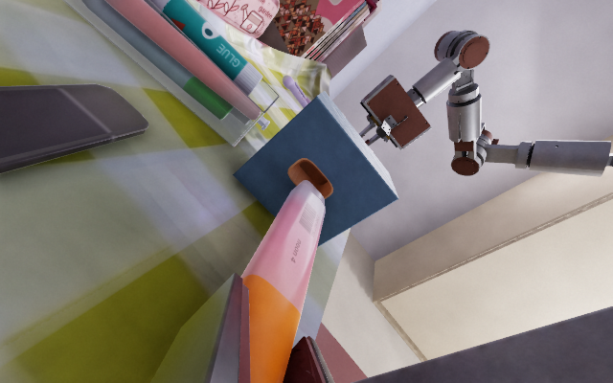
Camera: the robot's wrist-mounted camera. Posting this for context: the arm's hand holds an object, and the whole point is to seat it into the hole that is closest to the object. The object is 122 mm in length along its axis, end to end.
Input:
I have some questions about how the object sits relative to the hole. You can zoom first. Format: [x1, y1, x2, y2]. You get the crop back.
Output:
[220, 130, 420, 330]
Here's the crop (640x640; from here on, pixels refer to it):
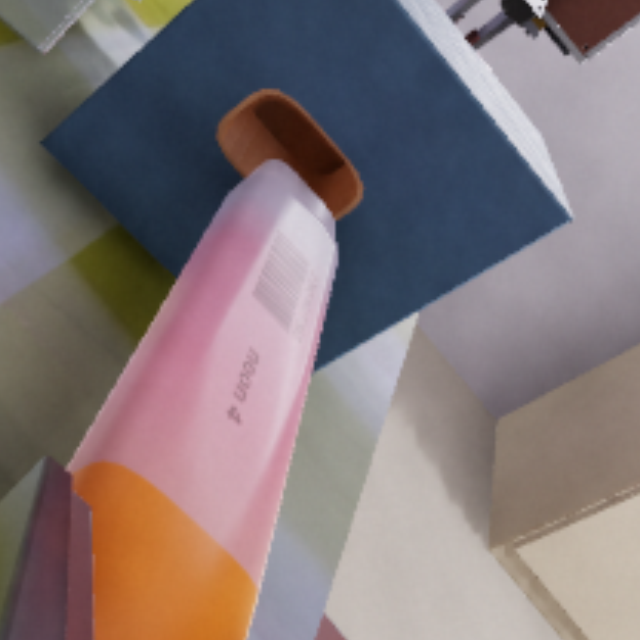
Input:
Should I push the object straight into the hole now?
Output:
No. Move the object 3.3 mm to the left and 5.0 mm nearer to the camera. Then guide it straight in.
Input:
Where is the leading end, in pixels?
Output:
(293, 201)
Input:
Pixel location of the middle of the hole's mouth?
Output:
(290, 163)
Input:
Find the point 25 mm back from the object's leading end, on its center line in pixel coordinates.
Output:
(268, 263)
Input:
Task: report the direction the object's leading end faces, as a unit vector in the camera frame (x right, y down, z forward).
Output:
[0.20, -0.45, 0.87]
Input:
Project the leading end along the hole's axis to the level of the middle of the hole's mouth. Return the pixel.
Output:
(297, 187)
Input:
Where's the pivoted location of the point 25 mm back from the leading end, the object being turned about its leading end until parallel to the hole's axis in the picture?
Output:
(273, 262)
